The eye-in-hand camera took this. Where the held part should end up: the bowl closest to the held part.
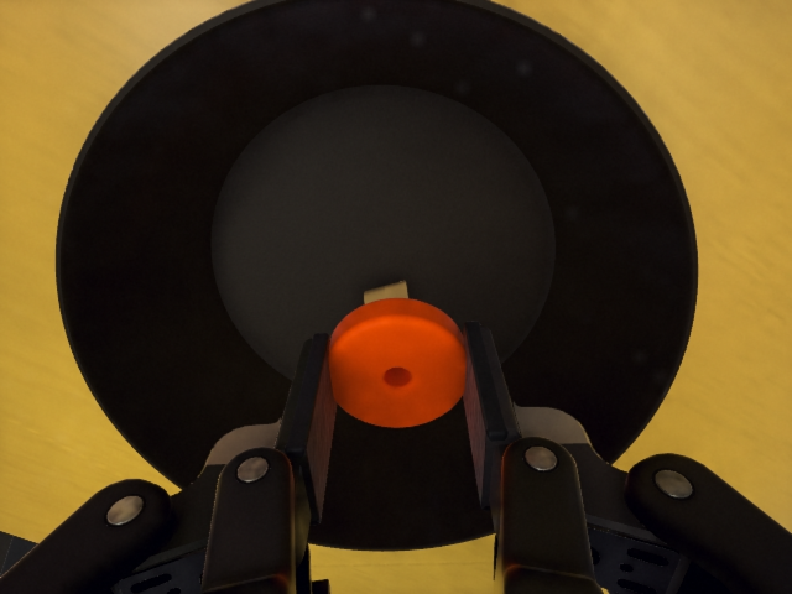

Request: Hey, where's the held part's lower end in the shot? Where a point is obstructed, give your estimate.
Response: (397, 353)

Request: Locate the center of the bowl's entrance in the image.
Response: (377, 350)

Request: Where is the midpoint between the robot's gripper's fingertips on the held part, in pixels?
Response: (397, 363)

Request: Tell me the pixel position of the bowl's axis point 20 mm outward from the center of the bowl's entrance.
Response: (374, 396)

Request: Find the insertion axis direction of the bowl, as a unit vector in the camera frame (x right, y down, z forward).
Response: [0.00, -0.44, 0.90]

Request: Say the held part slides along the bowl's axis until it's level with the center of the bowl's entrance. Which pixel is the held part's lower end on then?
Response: (397, 347)

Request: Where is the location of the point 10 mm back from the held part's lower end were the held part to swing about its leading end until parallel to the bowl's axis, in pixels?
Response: (396, 375)

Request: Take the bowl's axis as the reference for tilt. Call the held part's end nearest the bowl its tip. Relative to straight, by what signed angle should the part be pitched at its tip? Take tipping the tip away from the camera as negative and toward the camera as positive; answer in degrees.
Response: -5°

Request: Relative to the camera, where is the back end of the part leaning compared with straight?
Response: Away from the camera

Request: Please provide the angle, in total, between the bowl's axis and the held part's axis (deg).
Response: 5°
